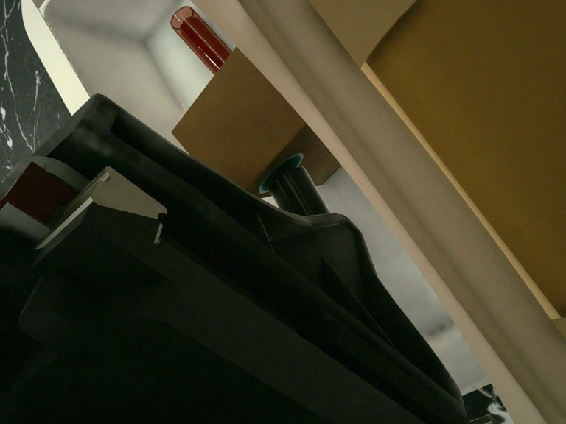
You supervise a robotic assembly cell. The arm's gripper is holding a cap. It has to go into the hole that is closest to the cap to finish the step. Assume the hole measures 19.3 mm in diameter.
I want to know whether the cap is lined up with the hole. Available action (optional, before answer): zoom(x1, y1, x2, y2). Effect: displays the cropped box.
zoom(240, 150, 340, 250)
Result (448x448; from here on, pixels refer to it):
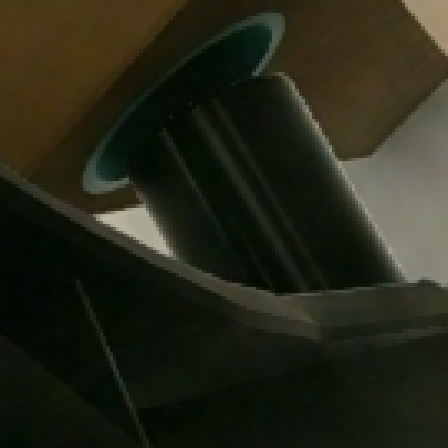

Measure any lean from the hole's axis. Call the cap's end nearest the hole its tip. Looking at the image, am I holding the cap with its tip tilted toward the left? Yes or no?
No

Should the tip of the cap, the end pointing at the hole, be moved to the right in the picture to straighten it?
No

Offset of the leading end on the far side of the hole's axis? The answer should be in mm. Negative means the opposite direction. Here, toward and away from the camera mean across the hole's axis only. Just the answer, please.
-3
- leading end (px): [205, 121]
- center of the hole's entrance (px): [184, 104]
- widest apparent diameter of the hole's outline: 229 px
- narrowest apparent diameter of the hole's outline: 60 px
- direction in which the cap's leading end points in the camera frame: [-0.48, -0.86, 0.20]
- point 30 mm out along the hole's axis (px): [420, 370]
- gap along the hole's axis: 3 mm
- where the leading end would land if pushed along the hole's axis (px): [180, 94]
